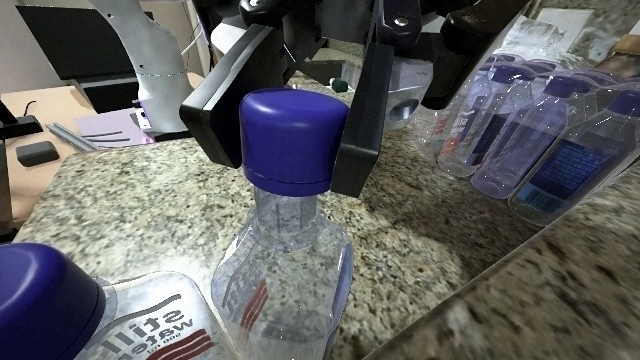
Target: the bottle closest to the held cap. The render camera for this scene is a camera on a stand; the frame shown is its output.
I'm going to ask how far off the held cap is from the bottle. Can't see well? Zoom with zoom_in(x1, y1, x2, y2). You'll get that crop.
zoom_in(200, 50, 440, 290)
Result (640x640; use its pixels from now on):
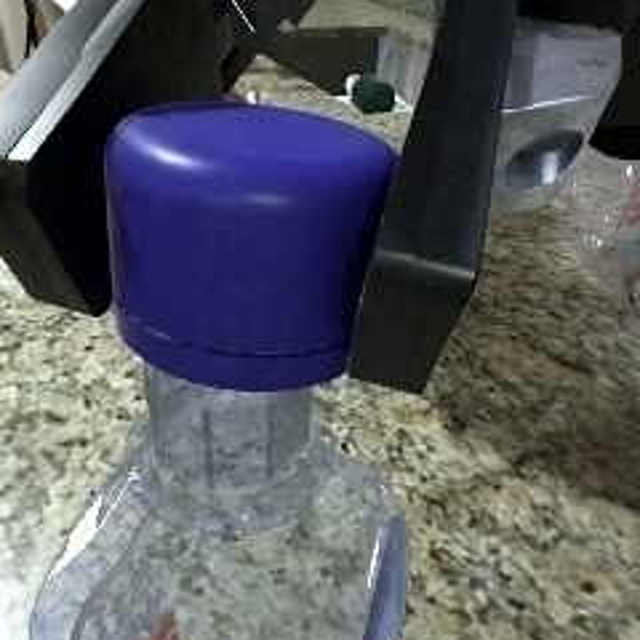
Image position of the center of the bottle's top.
(227, 350)
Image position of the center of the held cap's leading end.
(250, 315)
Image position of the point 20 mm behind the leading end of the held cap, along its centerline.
(263, 134)
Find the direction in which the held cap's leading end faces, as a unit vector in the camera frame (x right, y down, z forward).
[-0.13, 0.84, 0.53]
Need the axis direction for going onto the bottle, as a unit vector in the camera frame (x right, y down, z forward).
[-0.07, 0.78, 0.62]
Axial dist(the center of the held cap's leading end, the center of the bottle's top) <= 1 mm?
no
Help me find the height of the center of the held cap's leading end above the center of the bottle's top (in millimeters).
11.6 mm
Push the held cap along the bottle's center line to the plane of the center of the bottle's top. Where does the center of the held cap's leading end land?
(250, 390)
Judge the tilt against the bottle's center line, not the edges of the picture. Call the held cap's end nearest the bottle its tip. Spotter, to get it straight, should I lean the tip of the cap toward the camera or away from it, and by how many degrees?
Away from the camera, 5°
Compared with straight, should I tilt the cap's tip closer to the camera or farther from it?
Farther from the camera.
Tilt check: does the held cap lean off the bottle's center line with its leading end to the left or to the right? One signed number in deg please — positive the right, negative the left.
-4
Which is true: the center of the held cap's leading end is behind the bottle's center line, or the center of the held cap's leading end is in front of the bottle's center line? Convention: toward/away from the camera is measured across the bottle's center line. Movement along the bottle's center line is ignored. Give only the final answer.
in front
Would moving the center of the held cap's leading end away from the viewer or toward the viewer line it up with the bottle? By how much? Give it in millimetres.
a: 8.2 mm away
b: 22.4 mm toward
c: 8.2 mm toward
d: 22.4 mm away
a
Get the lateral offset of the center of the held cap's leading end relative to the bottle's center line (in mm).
8.7 mm
